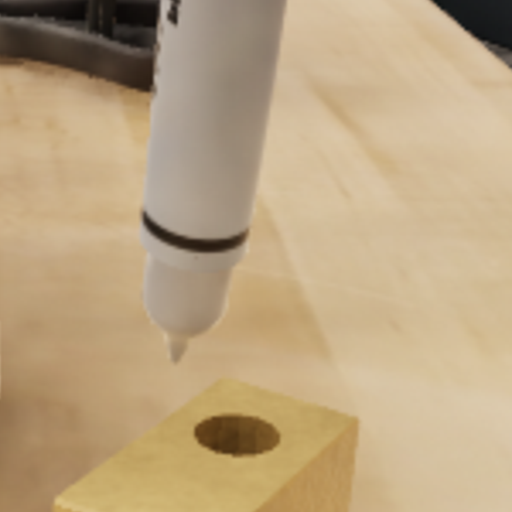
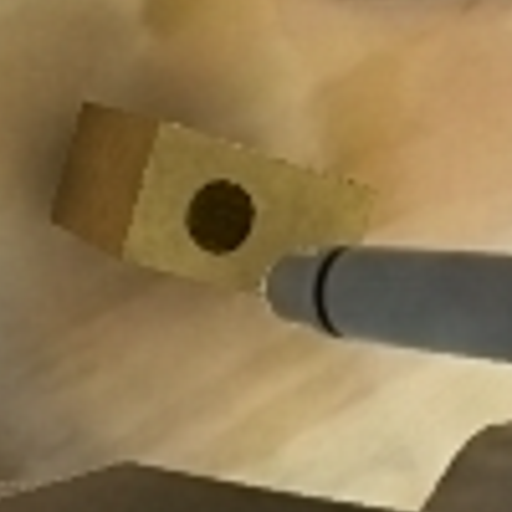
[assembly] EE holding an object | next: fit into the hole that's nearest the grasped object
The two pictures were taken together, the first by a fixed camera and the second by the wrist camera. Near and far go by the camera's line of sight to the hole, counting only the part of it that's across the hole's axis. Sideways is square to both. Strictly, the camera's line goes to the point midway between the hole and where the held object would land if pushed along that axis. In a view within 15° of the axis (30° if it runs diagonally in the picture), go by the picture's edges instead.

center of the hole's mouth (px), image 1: [237, 434]
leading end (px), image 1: [175, 361]
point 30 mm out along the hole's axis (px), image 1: [256, 158]
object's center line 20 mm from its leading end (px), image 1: [199, 194]
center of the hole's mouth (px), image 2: [220, 217]
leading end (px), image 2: [256, 284]
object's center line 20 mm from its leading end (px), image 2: [371, 294]
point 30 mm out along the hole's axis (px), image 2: [344, 262]
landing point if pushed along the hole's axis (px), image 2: [227, 271]
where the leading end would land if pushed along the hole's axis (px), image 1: [172, 429]
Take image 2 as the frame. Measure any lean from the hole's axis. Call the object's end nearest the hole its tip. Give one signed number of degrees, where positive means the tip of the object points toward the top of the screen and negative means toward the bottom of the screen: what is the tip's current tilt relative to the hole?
-11
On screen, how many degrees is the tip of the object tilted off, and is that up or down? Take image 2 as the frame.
11°, down
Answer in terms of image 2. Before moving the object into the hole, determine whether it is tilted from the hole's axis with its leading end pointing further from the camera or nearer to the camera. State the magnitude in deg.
7° nearer
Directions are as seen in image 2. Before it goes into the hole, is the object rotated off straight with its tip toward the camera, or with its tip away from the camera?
It's rotated with its tip toward the camera.
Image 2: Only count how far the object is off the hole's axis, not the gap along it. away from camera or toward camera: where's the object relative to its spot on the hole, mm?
away from camera, 3.7 mm
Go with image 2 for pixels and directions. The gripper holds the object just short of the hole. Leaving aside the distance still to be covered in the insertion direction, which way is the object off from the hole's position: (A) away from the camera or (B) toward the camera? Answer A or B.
A
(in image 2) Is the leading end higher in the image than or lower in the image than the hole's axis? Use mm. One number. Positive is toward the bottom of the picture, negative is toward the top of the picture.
5.9
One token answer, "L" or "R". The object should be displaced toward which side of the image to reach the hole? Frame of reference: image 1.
R
